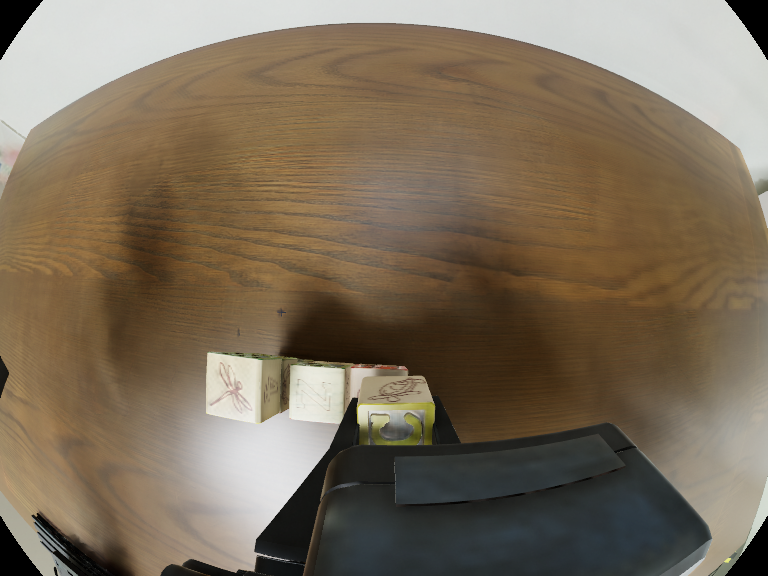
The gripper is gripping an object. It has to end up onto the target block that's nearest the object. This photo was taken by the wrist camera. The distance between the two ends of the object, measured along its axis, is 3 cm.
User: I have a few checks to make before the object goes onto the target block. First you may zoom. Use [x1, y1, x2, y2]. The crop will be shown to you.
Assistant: [310, 310, 490, 490]
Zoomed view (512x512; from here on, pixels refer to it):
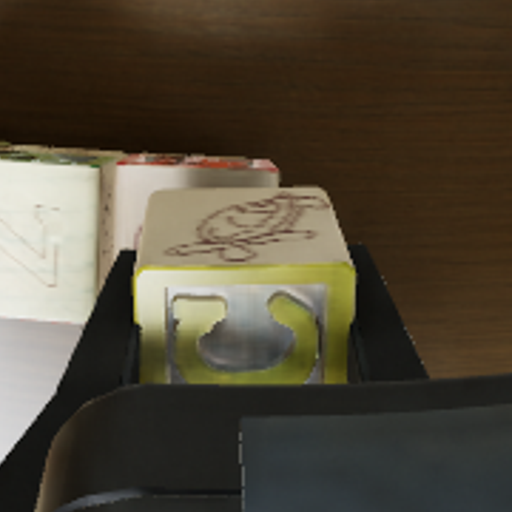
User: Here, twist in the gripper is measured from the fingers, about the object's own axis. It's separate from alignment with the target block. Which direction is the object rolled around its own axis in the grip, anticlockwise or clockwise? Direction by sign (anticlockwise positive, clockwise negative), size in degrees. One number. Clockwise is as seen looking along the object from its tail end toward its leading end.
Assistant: 1
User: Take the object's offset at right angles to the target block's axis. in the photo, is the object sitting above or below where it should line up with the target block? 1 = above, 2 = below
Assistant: 2
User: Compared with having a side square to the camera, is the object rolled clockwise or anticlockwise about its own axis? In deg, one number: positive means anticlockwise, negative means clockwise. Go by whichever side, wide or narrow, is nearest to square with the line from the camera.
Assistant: -4
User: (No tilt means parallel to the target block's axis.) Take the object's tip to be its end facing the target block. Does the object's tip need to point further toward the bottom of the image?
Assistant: Yes
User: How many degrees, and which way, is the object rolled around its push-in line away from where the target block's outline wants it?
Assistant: 3° counterclockwise.
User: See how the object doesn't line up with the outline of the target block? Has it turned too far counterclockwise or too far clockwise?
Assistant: counterclockwise
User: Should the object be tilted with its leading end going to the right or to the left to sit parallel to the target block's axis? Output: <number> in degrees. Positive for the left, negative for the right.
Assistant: 0
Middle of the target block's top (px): (194,248)
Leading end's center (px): (238,268)
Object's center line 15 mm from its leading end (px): (241,310)
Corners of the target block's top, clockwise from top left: (116,161), (278,168), (271,330), (111,323)
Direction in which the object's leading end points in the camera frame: [0.00, -0.07, 1.00]
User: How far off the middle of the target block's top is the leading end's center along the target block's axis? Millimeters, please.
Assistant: Unclear when looking along the axis: probably 5 to 22 mm. A side view would settle it.
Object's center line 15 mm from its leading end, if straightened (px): (240,285)
